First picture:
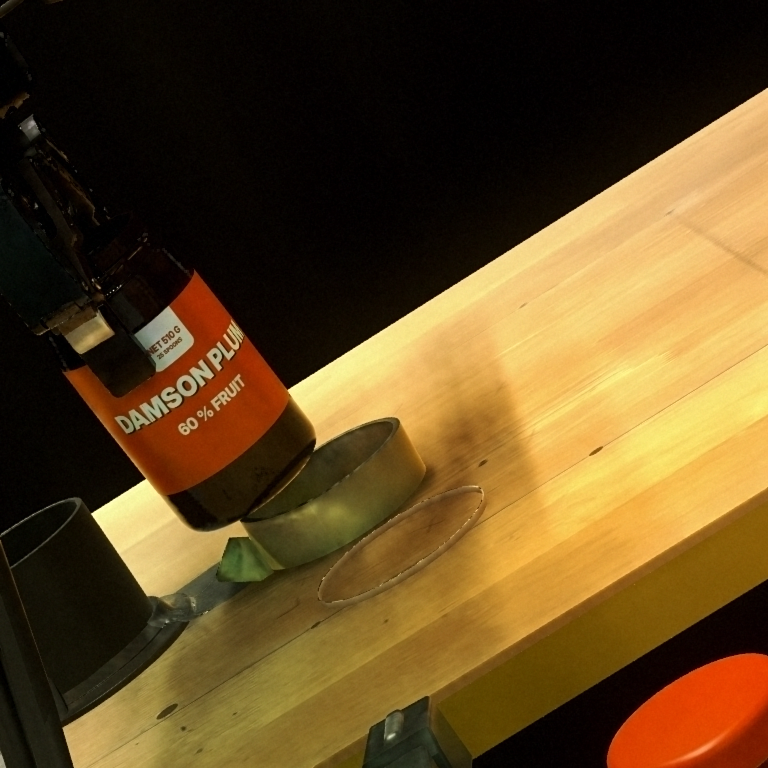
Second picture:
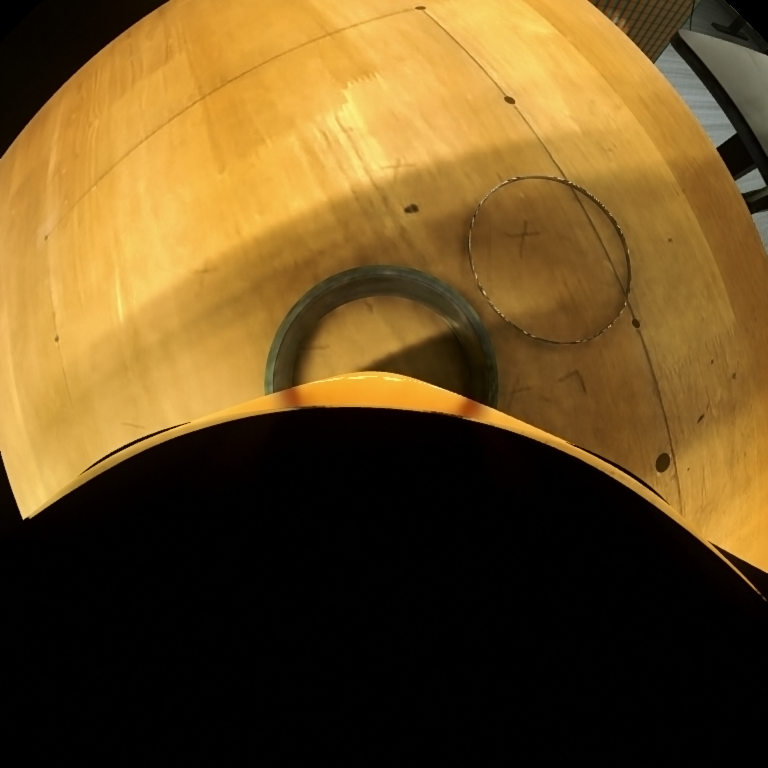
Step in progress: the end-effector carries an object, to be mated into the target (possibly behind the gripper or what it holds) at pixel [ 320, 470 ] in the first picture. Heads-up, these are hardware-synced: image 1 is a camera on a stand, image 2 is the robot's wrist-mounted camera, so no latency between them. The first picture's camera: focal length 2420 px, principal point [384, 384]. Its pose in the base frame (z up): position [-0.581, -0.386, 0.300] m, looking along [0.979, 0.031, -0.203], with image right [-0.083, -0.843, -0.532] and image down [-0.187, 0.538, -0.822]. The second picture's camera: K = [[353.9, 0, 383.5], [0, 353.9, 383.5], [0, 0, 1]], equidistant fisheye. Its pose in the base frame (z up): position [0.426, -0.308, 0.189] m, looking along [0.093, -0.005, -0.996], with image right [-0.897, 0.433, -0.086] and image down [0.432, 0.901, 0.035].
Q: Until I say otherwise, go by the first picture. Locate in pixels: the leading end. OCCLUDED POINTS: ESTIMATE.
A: [257, 485]

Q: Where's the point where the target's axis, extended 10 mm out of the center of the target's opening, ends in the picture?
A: [307, 452]

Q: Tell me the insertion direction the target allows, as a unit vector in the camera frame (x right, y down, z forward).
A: [0.53, 0.82, 0.20]

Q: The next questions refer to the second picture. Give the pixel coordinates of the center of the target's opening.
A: [378, 383]

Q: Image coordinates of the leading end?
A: [372, 480]

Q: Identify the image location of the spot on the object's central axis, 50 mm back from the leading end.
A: [369, 560]

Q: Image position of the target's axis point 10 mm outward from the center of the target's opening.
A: [374, 384]

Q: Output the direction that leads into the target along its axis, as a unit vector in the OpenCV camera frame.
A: [0.09, -0.04, 1.00]

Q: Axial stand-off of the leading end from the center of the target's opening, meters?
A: 0.006 m

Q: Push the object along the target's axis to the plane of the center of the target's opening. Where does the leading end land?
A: [374, 475]

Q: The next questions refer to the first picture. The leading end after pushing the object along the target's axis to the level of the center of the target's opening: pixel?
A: [264, 497]

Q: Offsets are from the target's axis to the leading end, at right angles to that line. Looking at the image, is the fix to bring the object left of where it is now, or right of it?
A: The fix is to bring it right.

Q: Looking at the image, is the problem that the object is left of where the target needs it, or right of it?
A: It's left of it.

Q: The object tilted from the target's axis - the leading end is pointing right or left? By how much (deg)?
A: Right, 3.9 degrees

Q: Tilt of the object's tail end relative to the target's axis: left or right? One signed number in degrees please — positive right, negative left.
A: -3.9

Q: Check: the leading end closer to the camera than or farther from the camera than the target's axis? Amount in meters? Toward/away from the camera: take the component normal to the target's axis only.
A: Farther, 0.017 m

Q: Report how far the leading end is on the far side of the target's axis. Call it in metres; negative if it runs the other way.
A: 0.017

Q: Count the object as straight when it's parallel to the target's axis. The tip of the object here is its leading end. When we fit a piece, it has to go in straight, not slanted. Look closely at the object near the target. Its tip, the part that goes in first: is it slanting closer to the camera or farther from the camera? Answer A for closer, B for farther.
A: B

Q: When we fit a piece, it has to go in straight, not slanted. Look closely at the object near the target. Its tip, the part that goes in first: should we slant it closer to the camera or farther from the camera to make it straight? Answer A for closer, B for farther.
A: A

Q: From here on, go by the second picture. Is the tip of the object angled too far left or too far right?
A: Too far left

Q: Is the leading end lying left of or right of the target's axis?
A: Left

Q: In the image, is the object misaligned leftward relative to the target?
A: Yes
